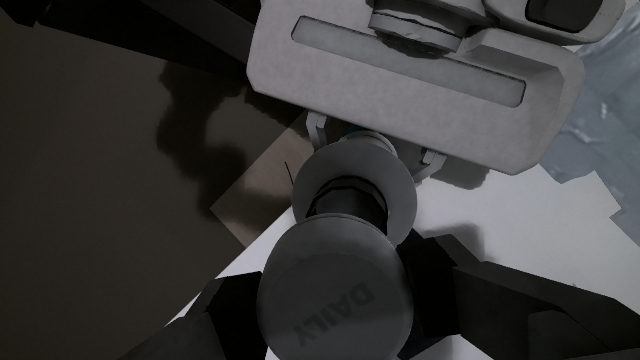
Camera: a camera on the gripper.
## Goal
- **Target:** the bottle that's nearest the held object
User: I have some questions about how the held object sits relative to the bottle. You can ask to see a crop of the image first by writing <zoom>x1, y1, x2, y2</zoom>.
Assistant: <zoom>180, 70, 460, 350</zoom>
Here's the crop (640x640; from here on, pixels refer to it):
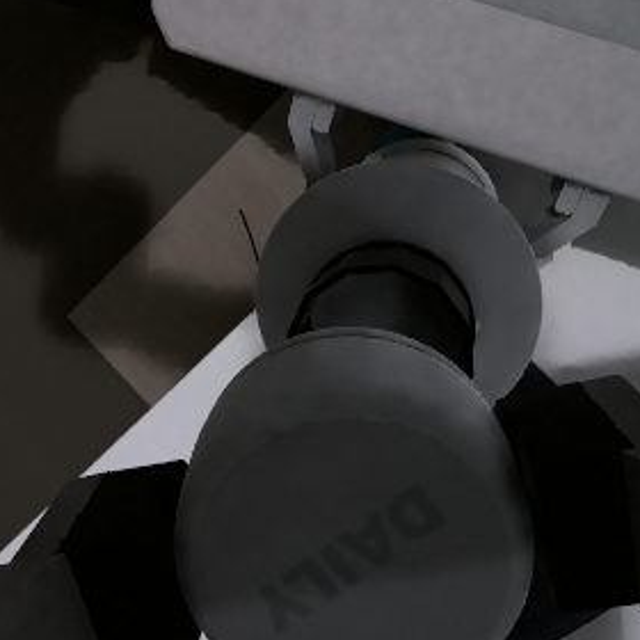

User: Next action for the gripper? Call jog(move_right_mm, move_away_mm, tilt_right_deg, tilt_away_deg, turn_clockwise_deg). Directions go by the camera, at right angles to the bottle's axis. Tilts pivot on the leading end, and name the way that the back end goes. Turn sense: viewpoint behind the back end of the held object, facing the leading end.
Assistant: jog(-0.9, -3.1, -8, 5, 0)

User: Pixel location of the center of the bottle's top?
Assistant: [378, 354]

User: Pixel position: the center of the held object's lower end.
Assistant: [350, 472]

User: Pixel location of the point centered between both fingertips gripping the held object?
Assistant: [349, 470]

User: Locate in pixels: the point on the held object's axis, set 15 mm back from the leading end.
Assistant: [351, 543]

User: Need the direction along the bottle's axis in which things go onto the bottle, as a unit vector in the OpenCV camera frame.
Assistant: [0.19, -0.21, 0.96]

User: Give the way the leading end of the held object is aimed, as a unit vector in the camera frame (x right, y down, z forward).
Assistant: [0.04, -0.17, 0.98]

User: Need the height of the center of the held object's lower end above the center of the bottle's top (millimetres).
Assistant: 33.8 mm

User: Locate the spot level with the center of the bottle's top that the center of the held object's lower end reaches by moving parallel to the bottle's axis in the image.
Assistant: [378, 371]
